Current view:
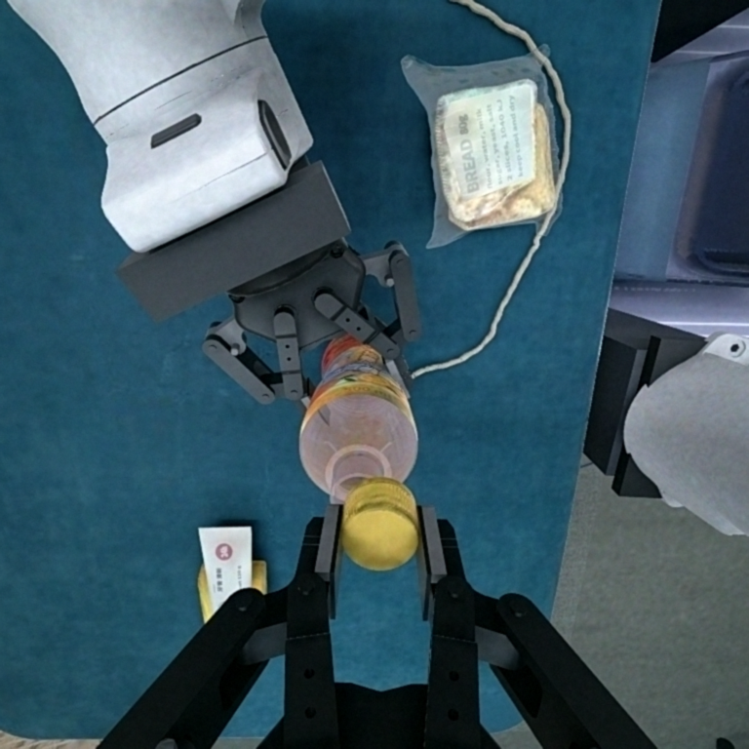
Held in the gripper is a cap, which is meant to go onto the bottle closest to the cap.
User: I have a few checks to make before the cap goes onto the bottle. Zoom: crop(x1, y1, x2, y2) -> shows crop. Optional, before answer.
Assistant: crop(290, 360, 480, 550)
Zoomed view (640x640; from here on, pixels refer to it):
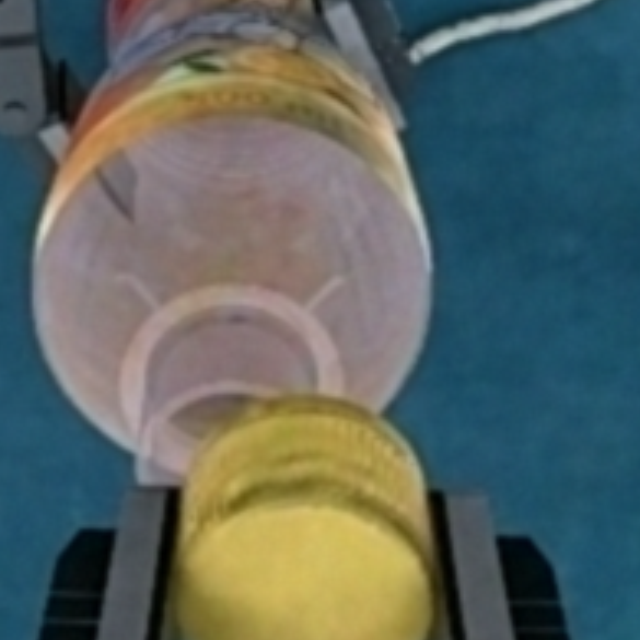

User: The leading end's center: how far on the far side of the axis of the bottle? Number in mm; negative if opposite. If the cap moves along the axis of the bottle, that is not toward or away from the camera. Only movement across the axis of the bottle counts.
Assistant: -1.9

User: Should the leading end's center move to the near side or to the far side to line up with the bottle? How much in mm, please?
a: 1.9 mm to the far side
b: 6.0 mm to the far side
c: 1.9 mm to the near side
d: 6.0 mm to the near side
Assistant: a
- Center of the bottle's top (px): (230, 465)
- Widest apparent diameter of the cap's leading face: 243 px
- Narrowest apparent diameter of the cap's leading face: 210 px
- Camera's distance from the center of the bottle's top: 20.6 cm
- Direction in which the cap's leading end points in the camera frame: [0.00, -0.29, 0.96]
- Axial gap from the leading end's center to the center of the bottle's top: 11.1 mm
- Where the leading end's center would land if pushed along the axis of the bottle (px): (301, 452)
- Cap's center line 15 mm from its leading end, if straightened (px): (307, 578)
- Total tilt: 1°
